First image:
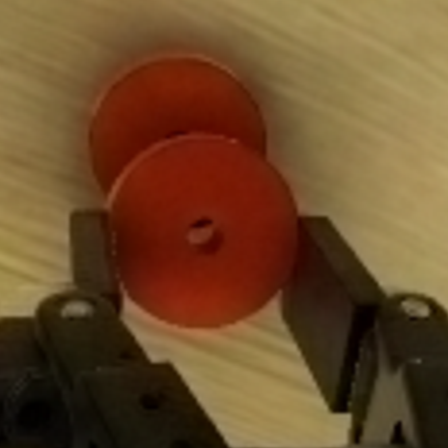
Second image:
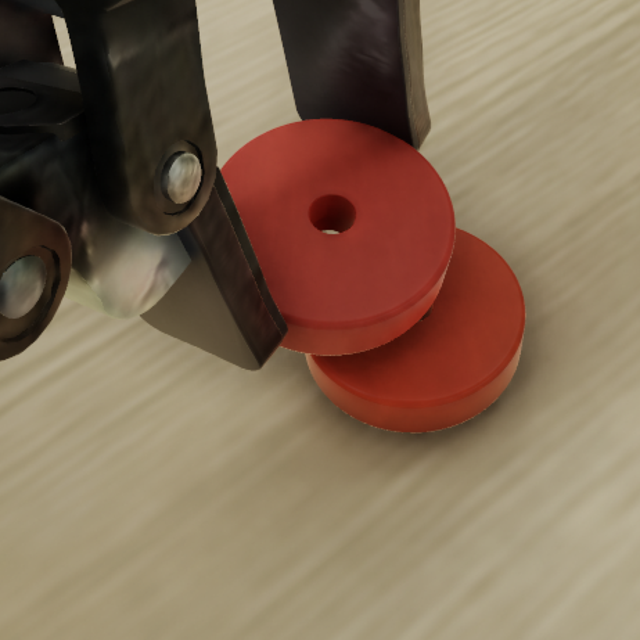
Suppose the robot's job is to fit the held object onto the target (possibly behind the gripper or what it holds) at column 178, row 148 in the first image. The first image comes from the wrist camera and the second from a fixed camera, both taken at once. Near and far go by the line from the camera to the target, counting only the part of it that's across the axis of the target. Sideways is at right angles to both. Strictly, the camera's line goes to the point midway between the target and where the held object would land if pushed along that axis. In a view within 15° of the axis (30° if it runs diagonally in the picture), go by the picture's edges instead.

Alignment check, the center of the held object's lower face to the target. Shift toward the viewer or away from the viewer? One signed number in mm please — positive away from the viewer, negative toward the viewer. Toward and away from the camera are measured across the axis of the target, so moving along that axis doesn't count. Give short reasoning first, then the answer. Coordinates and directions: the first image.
The first image: leading end at (197, 226), target at (178, 148)
The second image: leading end at (328, 249), target at (412, 303)
Let g be the gap along the axis, d the offset away from the first image's camera, and s the offset to the right in the first image
s ≈ -2.2 mm
In the first image it looks 15.4 mm out along the axis: 0.29 g + 0.96 d + 0.02 s = 15.4
In the second image it looks 8.5 mm out along the axis: 0.56 g + 0.07 d - 0.82 s = 8.5
Solving: g = 10.3 mm, d = 13.0 mm
Answer: -13.0
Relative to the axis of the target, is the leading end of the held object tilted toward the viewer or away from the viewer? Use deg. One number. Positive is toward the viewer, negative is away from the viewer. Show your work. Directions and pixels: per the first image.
Leading end at (197, 226)
10 mm back along its center line: (206, 236)
If it were straight, that would be at (204, 245)
The difference has a component of 7.3 px toward the viewer
At about 5.01 px/mm, that's 7.3 / 5.01 = 1.5 mm
Its back end leans asin(1.5 / 10) = 9° that way, so its leading end points away from the viewer
Answer: -9
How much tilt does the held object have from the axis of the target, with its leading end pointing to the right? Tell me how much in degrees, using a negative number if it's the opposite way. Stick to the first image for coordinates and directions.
-6
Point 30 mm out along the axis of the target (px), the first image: (198, 196)
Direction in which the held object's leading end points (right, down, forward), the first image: [-0.02, -0.25, 0.97]
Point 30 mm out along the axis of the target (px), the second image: (411, 176)
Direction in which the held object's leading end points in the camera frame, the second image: [-0.13, 0.53, 0.84]
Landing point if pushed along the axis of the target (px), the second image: (333, 288)
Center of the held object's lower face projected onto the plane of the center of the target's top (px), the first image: (190, 208)
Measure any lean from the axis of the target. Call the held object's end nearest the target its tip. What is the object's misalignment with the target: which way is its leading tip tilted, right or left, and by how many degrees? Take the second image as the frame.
Left, 7 degrees
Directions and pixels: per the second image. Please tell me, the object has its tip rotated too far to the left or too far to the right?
Too far to the left.
